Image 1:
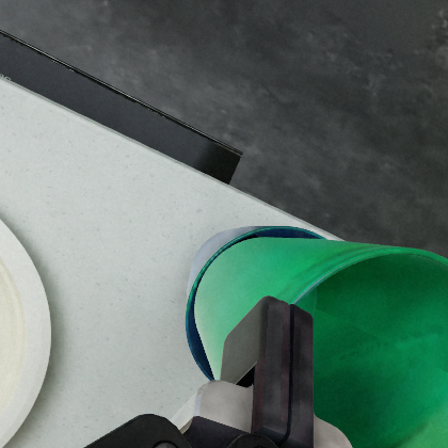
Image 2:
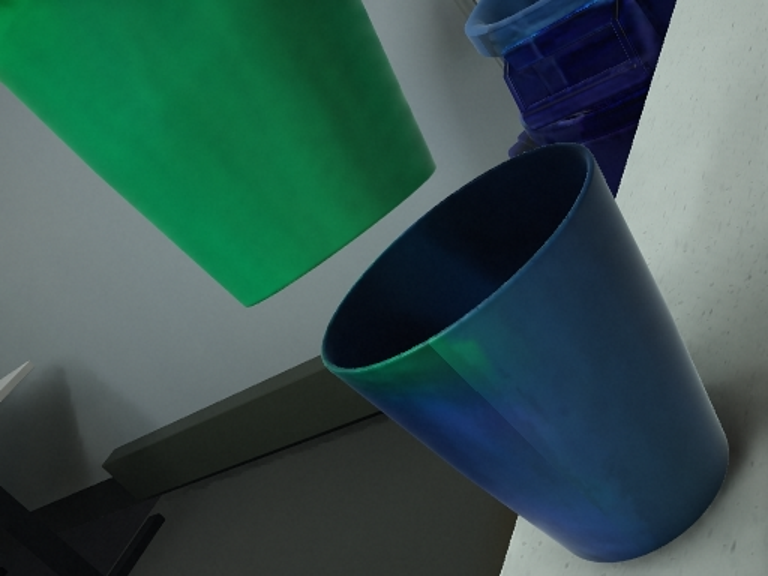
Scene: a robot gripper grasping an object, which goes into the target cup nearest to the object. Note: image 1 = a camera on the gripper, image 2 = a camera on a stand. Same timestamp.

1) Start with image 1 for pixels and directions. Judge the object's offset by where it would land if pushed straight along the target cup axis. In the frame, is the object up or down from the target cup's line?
It's up from the line in the frame.
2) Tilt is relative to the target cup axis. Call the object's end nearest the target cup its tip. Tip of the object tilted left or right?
Left
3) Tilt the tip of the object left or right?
Right
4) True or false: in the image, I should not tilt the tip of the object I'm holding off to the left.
True
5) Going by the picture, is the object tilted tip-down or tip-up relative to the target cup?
tip-up
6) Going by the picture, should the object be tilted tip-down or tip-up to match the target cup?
tip-down
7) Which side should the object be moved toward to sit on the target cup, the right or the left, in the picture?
right
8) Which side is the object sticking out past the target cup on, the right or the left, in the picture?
left
